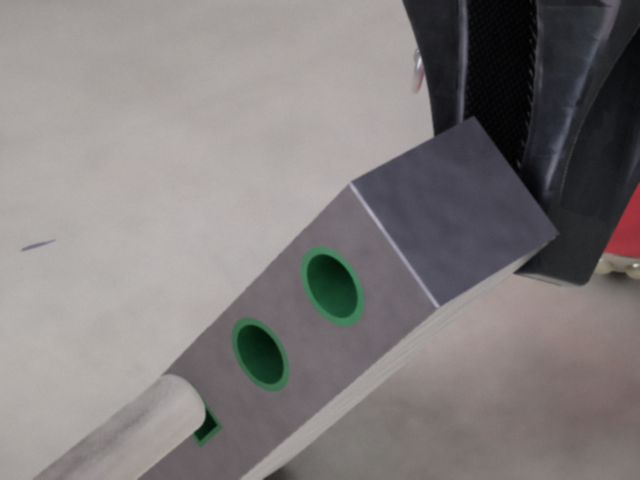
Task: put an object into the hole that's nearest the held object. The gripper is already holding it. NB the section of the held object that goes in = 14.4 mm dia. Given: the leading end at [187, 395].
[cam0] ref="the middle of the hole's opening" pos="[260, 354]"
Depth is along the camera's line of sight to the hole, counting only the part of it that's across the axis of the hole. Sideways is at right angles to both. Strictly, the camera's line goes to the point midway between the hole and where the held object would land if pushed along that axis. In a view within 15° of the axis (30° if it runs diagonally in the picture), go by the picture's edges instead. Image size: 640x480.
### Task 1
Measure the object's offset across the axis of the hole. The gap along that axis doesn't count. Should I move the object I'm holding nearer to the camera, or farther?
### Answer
I should move it farther.
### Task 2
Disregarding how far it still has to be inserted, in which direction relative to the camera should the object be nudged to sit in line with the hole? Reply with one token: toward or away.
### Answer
away
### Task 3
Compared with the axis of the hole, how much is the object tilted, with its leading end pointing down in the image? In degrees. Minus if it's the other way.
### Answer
-7.8
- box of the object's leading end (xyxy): [166, 370, 209, 420]
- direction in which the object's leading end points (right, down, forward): [0.67, -0.53, 0.53]
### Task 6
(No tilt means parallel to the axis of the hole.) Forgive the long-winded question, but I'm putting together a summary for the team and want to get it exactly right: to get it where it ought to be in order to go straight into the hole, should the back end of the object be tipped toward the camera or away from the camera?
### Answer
Toward
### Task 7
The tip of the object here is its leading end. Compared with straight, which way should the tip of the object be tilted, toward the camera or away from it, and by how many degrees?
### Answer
Away from the camera, 6.4°
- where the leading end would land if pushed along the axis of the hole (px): [268, 348]
